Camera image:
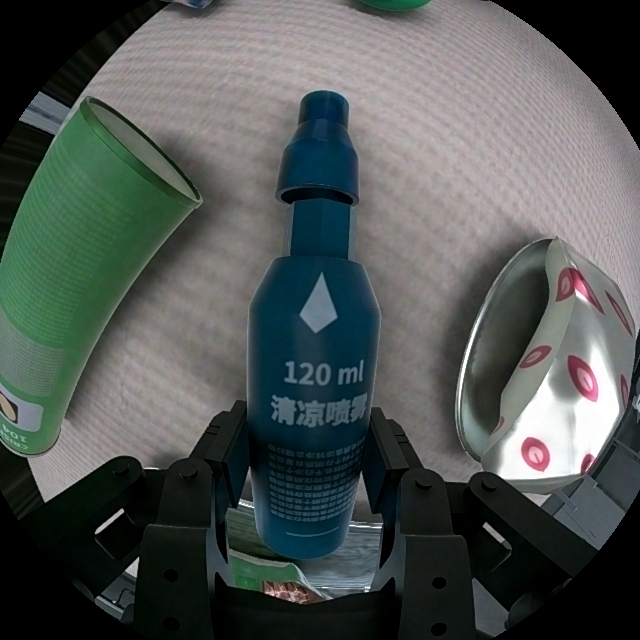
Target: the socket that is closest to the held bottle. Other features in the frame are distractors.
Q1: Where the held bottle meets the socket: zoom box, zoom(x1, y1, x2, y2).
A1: zoom(160, 100, 520, 460)
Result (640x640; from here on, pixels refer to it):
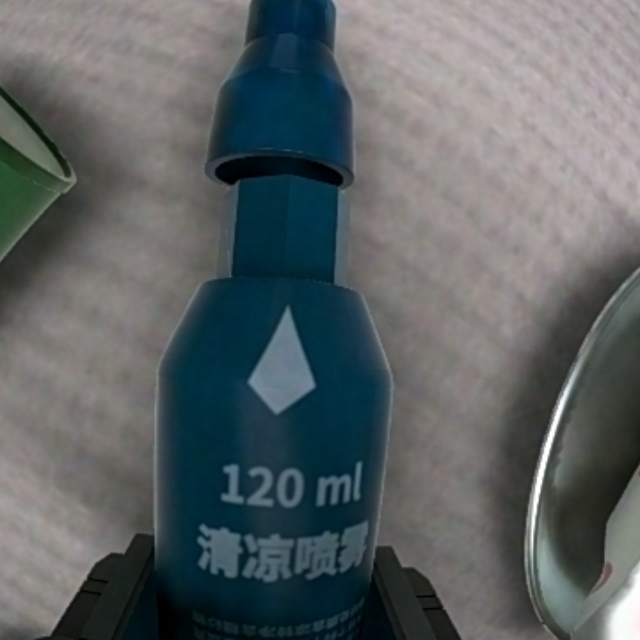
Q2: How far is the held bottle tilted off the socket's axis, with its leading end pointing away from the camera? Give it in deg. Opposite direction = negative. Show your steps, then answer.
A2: Leading end at (287, 198)
50 mm back along its center line: (269, 467)
If it were straight, that would be at (269, 460)
The difference has a component of 8.9 px nearer to the camera
At about 1.76 px/mm, that's 8.9 / 1.76 = 5.1 mm
Its rear end leans asin(5.1 / 50) = 6° that way, so its leading end points further from the camera
Answer: 6
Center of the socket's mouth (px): (278, 177)
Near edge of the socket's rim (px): (279, 155)
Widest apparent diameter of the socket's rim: 129 px
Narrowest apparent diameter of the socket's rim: 37 px
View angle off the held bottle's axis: 70°
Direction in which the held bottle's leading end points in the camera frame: [0.07, -0.99, -0.08]
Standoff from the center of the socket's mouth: 5.0 mm
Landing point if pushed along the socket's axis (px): (289, 174)
